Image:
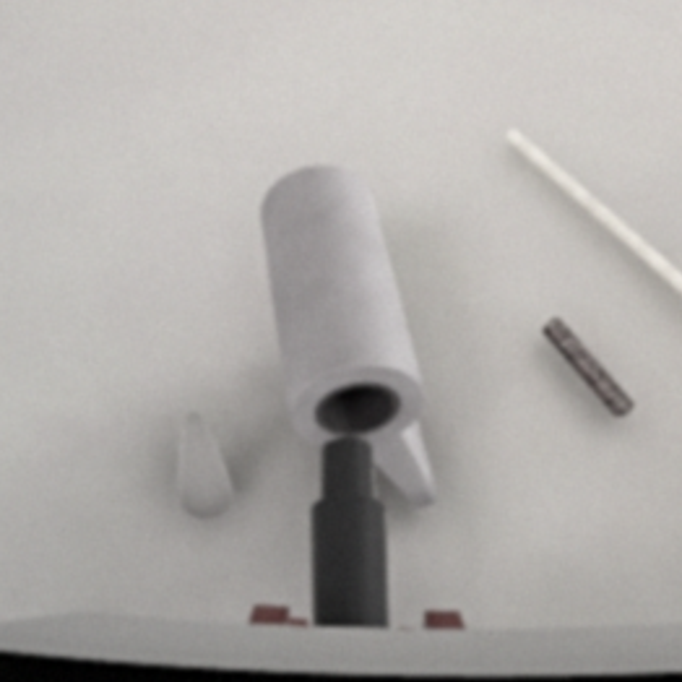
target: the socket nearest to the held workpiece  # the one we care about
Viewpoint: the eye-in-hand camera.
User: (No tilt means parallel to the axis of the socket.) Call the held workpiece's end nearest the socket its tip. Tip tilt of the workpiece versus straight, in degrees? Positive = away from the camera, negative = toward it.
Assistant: -4°

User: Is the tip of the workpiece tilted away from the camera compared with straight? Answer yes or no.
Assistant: no

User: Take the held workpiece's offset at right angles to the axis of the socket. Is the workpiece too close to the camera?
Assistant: Yes.

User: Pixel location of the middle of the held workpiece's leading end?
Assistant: (346, 451)

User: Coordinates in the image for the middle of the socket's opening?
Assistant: (357, 409)

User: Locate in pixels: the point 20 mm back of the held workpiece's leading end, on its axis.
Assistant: (350, 593)

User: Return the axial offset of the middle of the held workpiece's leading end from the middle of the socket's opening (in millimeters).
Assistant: 10 mm

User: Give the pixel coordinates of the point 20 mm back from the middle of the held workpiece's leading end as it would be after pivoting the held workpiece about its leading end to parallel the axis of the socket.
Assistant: (375, 585)

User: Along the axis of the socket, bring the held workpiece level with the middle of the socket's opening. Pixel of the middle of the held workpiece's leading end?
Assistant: (334, 390)

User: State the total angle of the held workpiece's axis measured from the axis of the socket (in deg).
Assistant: 10 degrees
